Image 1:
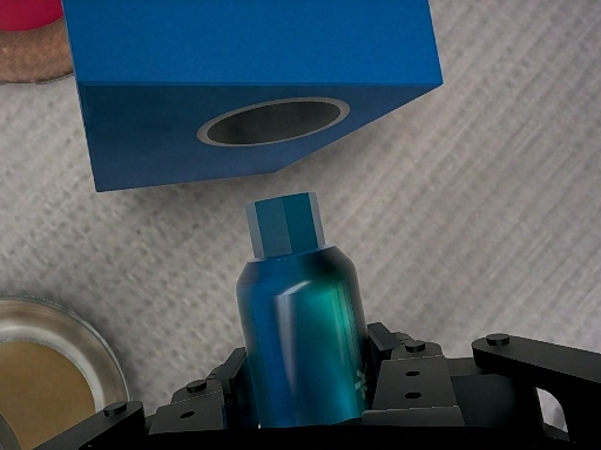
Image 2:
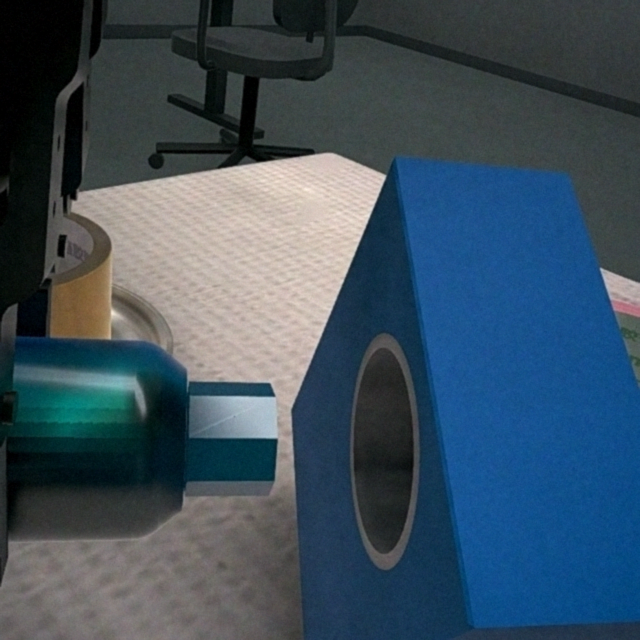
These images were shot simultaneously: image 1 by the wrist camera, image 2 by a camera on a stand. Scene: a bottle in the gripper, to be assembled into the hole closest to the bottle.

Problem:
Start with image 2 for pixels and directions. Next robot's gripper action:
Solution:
Shift the bottle 1.7 mm down in the image and 1.7 mm toward the camera. Then push it straight in.
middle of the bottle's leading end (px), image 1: [280, 198]
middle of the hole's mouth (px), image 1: [274, 125]
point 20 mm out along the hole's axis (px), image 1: [285, 186]
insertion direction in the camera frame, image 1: [-0.18, -0.98, 0.00]
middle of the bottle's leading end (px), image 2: [269, 438]
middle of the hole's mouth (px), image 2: [379, 448]
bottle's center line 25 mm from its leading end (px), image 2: [148, 437]
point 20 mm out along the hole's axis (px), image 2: [288, 447]
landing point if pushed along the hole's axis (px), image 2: [377, 440]
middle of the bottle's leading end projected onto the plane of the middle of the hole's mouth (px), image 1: [267, 127]
